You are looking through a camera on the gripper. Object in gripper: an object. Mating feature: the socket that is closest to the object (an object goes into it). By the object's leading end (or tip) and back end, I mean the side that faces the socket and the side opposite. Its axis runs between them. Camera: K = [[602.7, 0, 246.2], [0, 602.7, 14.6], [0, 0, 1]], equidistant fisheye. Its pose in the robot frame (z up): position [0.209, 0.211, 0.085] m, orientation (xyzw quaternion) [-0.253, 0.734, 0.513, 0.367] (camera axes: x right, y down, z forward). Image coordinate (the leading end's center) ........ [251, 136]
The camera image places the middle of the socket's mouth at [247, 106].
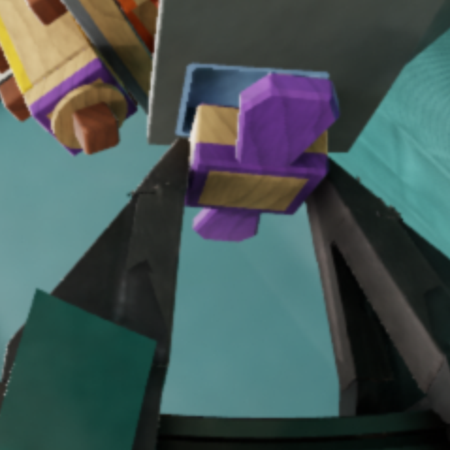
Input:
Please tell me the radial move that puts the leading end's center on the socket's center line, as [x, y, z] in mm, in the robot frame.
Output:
[-1.6, 6.0, 1.6]

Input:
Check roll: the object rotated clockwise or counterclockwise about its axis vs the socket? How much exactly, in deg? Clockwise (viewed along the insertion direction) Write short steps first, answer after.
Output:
Across its leading end, its midline runs from [190, 129] to [309, 141]
Matched to the socket, that would run from [190, 130] to [309, 141]
So it's rolled about 1° clockwise
Final answer: Clockwise, 1 deg

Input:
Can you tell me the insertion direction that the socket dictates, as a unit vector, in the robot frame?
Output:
[0.78, 0.35, -0.53]

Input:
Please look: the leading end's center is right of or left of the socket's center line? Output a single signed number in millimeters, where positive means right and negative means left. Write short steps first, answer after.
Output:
Leading end at [251, 136], socket at [247, 106]
Gap along the axis ≈ 13.1 mm
Pushed straight in, it lands at [248, 94]
Its miss has a component of 1.7 px right
Scale that way ≈ 3.62 px/mm
Offset = 1.7 / 3.62 = 0.5 mm
Final answer: 0.5

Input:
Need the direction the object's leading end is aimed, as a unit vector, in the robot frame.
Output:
[0.75, 0.30, -0.59]

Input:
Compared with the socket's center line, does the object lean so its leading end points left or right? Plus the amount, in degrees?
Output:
Right, 4 deg

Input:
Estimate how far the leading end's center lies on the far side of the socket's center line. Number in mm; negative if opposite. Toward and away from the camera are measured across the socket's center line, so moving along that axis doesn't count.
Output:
-6.4
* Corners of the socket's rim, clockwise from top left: [193, 67], [322, 75], [291, 138], [181, 133]
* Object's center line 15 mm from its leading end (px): [250, 189]
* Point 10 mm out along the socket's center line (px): [249, 137]
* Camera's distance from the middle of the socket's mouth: 17.0 cm
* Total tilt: 5 deg
